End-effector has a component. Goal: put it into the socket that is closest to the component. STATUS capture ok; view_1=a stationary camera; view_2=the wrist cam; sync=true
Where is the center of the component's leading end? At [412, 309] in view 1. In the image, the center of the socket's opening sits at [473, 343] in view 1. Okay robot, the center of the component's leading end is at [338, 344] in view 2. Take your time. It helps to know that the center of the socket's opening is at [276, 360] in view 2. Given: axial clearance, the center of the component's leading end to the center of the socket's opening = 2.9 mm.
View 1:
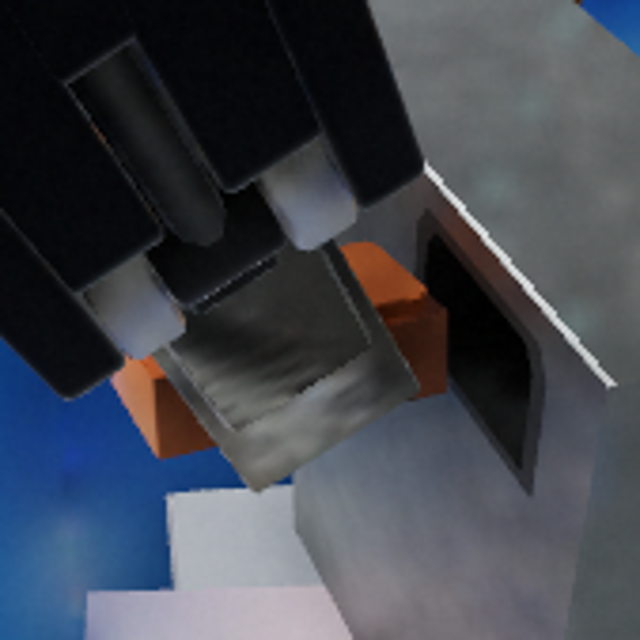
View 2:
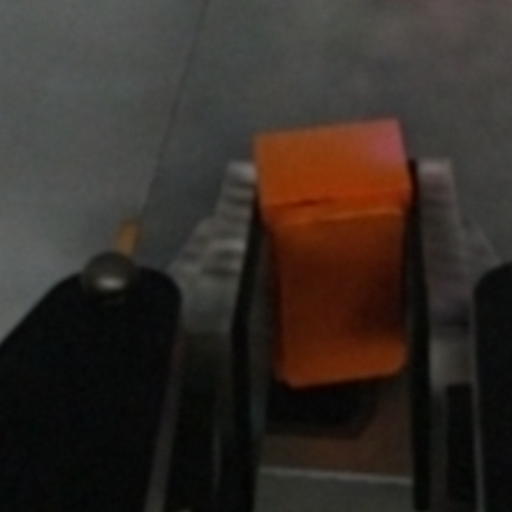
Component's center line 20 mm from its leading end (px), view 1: [236, 349]
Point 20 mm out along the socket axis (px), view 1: [291, 395]
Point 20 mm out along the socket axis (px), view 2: [269, 246]
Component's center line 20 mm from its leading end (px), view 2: [334, 238]
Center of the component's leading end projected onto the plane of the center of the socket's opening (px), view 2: [338, 360]
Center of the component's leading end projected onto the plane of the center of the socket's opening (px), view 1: [437, 302]
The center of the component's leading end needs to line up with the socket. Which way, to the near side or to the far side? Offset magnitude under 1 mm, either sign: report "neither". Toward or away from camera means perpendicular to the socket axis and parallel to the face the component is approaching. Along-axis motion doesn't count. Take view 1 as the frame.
Near side
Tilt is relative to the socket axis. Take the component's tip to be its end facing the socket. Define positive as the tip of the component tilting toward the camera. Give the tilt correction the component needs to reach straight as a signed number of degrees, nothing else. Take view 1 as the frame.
3
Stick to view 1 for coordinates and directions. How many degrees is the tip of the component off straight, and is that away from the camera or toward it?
3°, away from the camera
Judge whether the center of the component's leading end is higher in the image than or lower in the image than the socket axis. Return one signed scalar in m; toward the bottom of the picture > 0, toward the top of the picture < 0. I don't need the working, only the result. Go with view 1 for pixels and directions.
-0.0051
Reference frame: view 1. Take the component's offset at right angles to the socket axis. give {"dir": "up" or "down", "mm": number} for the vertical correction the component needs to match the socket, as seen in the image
{"dir": "down", "mm": 5.1}
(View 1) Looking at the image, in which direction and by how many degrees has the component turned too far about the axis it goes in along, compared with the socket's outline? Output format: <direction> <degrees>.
counterclockwise 14
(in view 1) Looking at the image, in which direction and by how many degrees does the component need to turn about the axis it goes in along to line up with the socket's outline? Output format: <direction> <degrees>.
clockwise 14
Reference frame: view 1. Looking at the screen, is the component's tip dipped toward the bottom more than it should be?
Yes
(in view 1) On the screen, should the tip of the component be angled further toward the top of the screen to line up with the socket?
Yes
